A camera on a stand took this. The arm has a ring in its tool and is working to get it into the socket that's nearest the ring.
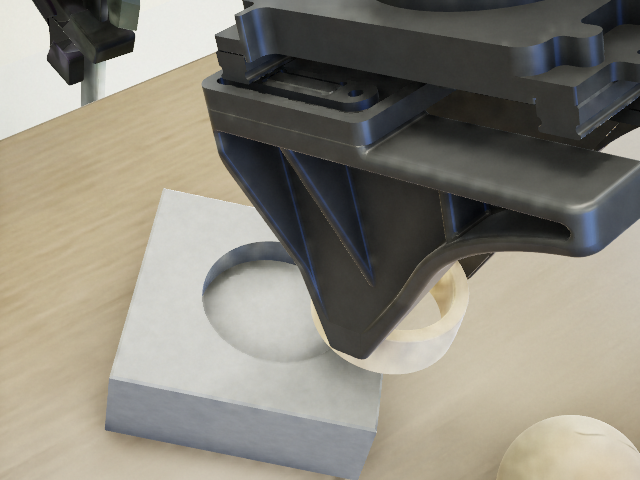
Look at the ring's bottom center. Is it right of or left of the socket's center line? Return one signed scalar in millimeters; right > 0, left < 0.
+29.2
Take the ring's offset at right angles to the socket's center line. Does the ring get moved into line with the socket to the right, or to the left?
left
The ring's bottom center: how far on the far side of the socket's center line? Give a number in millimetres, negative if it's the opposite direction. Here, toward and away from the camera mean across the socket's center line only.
-4.9
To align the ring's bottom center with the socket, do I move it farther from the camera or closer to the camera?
Farther
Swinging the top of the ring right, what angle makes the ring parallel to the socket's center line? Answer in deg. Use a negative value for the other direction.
0
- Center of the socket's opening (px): [277, 299]
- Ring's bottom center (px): [383, 313]
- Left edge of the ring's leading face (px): [311, 291]
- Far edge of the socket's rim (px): [295, 245]
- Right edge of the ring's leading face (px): [454, 334]
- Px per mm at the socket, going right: 3.5
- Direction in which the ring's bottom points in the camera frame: [-0.18, 0.65, 0.74]
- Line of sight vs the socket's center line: 38°
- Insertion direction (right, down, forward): [-0.17, 0.64, 0.75]
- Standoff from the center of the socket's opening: 13.6 mm
